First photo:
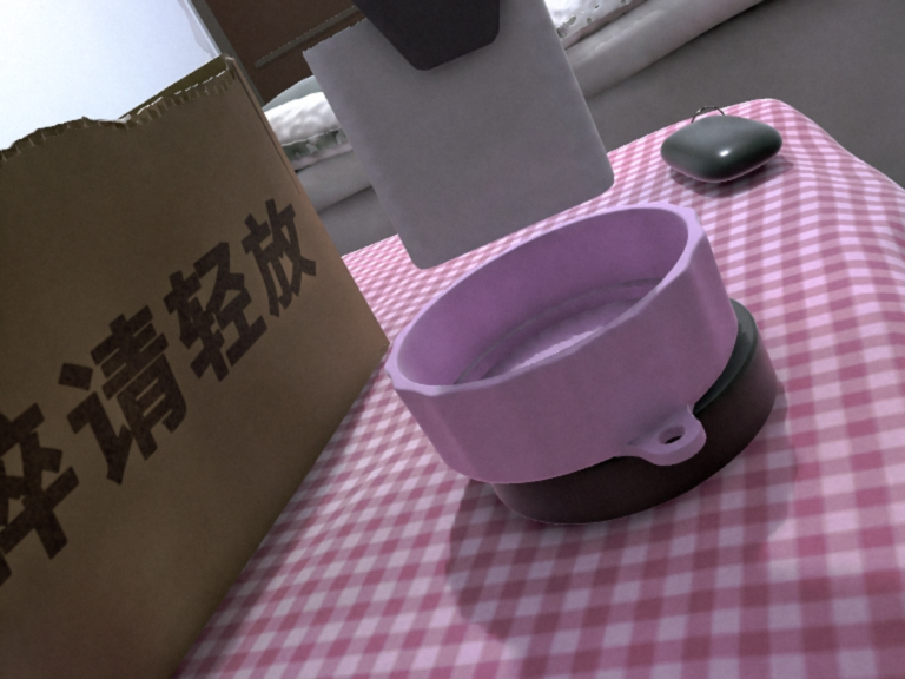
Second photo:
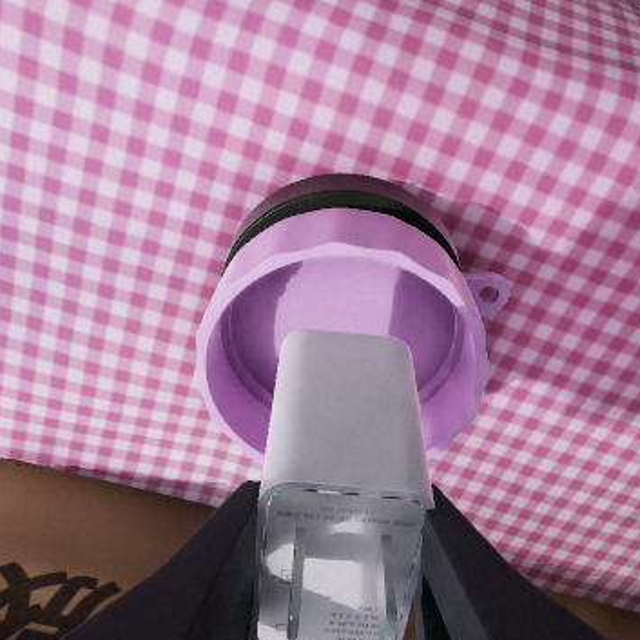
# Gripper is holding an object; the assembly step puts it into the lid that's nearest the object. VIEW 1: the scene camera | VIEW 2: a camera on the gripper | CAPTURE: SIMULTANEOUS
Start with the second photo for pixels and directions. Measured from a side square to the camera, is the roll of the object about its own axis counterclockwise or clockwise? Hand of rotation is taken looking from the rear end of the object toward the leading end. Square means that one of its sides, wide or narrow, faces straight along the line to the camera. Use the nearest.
Clockwise
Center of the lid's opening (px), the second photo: (341, 377)
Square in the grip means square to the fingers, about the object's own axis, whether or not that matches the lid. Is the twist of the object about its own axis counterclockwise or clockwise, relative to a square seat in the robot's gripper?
Clockwise
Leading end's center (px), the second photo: (338, 410)
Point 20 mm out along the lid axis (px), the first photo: (491, 202)
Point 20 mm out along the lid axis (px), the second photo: (340, 434)
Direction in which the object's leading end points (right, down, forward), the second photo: [0.00, -0.54, 0.84]
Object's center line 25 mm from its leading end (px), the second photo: (337, 495)
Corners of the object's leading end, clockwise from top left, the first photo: (429, 233), (607, 155), (620, 190), (414, 279)
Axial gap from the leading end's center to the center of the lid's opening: 15.8 mm
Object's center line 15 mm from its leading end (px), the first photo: (481, 143)
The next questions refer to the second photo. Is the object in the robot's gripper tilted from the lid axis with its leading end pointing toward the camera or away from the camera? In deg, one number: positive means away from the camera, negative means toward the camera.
1.2
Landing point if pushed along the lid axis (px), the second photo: (339, 367)
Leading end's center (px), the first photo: (514, 214)
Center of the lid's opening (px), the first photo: (535, 290)
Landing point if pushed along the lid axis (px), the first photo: (548, 283)
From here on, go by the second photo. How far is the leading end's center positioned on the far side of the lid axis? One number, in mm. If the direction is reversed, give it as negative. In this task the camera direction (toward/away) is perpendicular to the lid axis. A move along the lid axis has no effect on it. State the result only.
-2.9
